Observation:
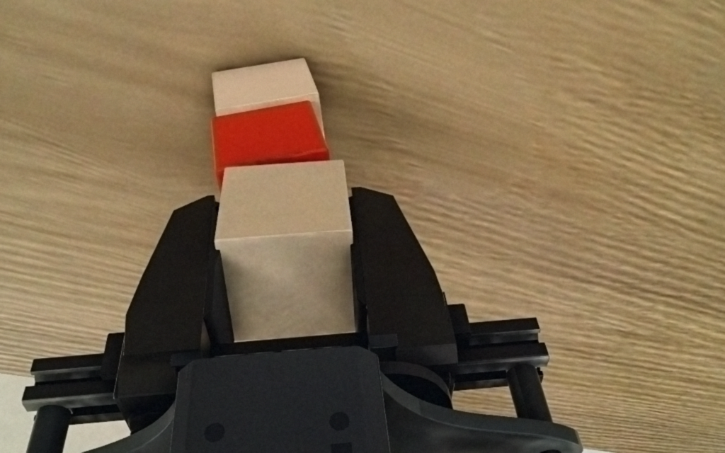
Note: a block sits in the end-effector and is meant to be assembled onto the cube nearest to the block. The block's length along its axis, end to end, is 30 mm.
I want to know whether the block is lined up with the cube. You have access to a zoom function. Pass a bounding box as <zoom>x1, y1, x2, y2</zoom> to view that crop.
<zoom>150, 20, 420, 290</zoom>
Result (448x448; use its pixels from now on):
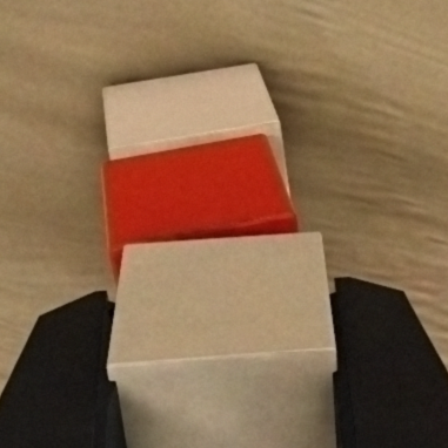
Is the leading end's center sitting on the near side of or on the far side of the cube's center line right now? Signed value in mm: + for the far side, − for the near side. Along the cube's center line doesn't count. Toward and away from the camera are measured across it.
-1.5
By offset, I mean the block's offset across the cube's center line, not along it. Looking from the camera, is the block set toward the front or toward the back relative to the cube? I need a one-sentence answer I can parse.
It is set toward the front.
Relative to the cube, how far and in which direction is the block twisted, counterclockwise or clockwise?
It's twisted 4° clockwise.
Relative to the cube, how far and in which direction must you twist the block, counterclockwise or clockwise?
Twist it 4° counterclockwise.
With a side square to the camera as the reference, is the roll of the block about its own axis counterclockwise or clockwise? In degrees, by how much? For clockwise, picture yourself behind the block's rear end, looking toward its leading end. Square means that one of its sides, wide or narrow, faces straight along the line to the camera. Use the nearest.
counterclockwise, 5°
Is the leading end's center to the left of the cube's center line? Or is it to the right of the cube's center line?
right
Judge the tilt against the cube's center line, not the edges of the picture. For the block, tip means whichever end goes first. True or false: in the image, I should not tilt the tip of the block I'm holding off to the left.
False
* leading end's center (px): x=231, y=318
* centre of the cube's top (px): x=216, y=307
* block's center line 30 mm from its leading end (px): x=231, y=445
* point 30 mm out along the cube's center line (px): x=240, y=424
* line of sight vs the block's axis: 35°
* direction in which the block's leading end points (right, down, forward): [-0.09, -0.58, 0.81]
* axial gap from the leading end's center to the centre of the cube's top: 6.2 mm
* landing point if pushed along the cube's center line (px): x=227, y=297
